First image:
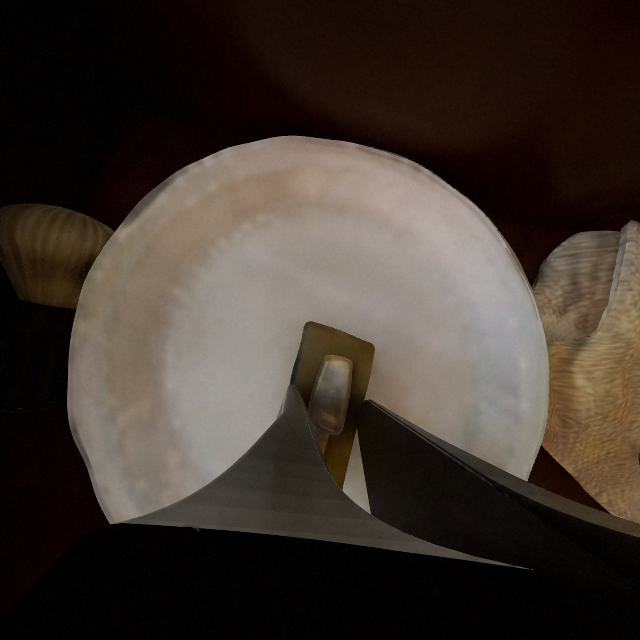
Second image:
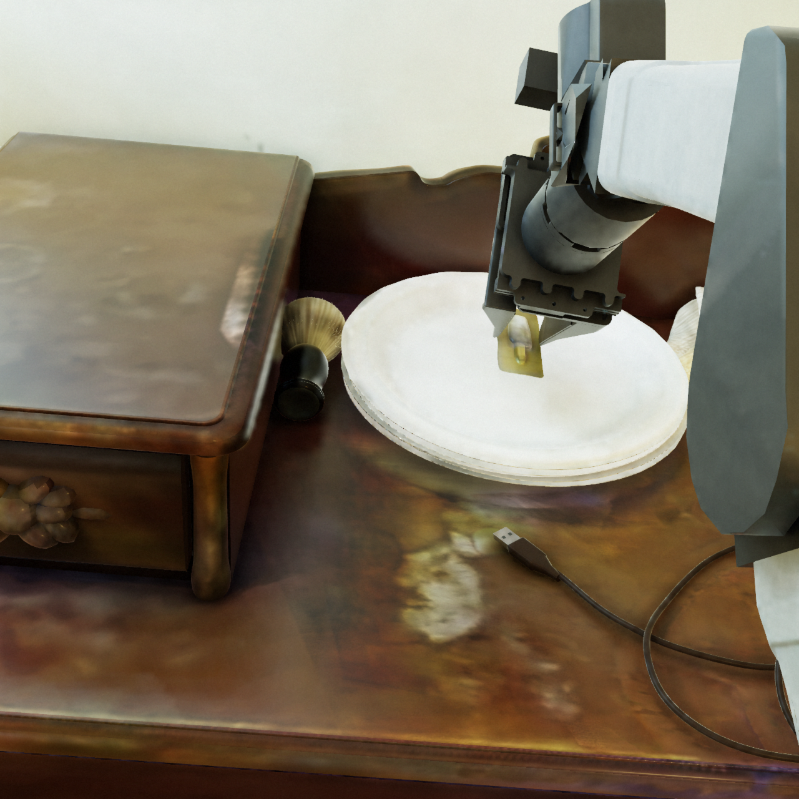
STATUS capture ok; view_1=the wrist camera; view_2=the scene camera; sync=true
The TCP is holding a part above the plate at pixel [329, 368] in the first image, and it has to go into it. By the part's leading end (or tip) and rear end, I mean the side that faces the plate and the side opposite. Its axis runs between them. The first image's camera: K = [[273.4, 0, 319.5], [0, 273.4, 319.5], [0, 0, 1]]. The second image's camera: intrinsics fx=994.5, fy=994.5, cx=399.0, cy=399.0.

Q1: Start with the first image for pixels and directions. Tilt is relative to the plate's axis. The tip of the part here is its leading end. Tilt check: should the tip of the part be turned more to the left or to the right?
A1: right

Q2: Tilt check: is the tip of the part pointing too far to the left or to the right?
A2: left

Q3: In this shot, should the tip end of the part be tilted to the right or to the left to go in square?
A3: It should be tilted to the right.

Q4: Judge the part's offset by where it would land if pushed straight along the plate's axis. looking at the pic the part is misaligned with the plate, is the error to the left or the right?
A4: to the left

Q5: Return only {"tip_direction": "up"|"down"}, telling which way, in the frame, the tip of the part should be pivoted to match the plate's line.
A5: {"tip_direction": "down"}

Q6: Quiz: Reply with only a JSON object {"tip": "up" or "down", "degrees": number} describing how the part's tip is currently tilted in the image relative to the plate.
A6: {"tip": "up", "degrees": 10}

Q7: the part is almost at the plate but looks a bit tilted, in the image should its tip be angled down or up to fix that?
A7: its tip should be angled down.

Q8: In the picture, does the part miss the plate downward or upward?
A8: It misses downward in the picture.
